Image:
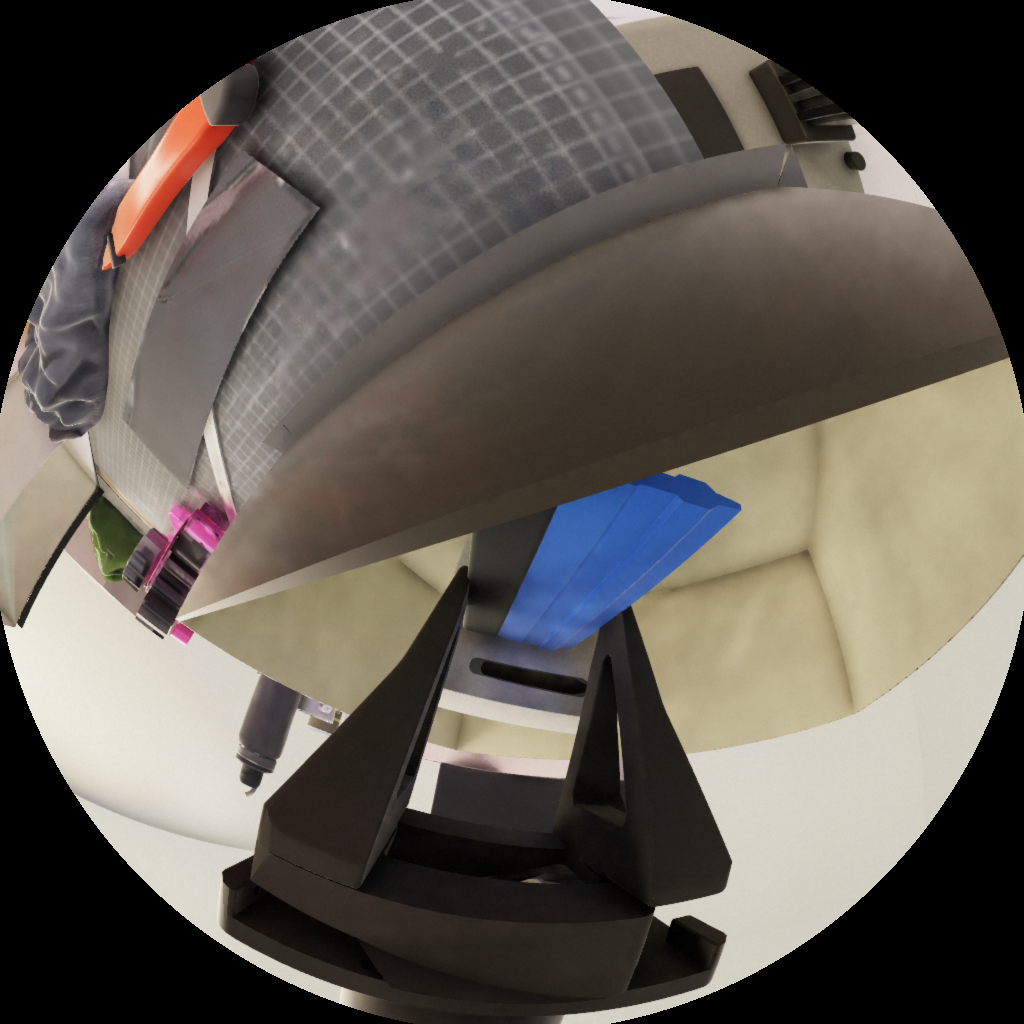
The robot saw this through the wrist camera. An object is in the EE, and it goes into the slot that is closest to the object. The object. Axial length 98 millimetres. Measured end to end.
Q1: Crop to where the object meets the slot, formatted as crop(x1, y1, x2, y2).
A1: crop(310, 370, 680, 740)
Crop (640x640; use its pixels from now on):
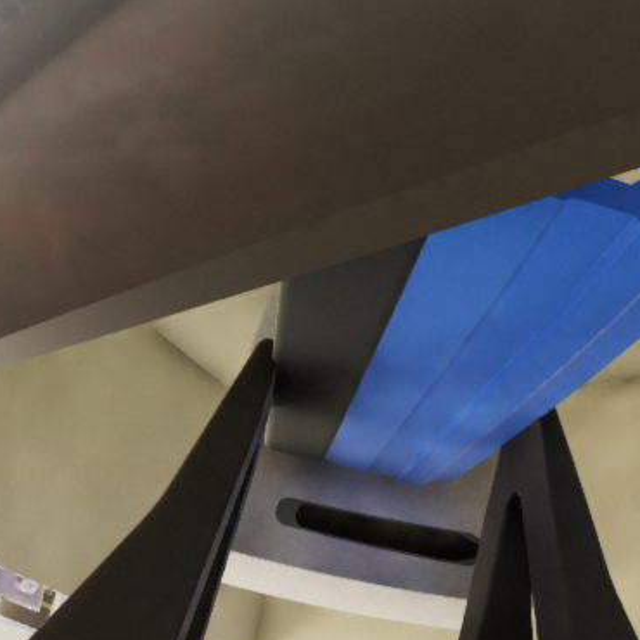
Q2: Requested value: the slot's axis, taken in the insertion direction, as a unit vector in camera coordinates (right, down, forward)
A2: [-0.23, 0.64, 0.74]
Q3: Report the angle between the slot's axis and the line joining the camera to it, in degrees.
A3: 22°
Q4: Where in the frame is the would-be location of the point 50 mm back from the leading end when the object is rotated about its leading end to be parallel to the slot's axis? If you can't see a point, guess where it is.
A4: [439, 346]
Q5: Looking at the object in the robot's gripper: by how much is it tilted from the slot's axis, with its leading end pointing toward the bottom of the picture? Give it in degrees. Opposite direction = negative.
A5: -7
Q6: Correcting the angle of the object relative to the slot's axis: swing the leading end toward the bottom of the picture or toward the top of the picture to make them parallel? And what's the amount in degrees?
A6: Down, 7°
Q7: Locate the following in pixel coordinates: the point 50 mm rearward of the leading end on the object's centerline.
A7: [414, 382]
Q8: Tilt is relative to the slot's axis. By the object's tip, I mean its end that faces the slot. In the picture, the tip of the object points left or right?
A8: right
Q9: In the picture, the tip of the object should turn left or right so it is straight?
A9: left
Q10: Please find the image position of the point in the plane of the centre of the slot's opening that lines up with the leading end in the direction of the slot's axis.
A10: [356, 464]
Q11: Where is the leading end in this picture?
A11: [359, 461]
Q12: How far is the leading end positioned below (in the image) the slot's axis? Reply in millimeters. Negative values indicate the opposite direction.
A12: -16
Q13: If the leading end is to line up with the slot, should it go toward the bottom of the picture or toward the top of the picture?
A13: Down
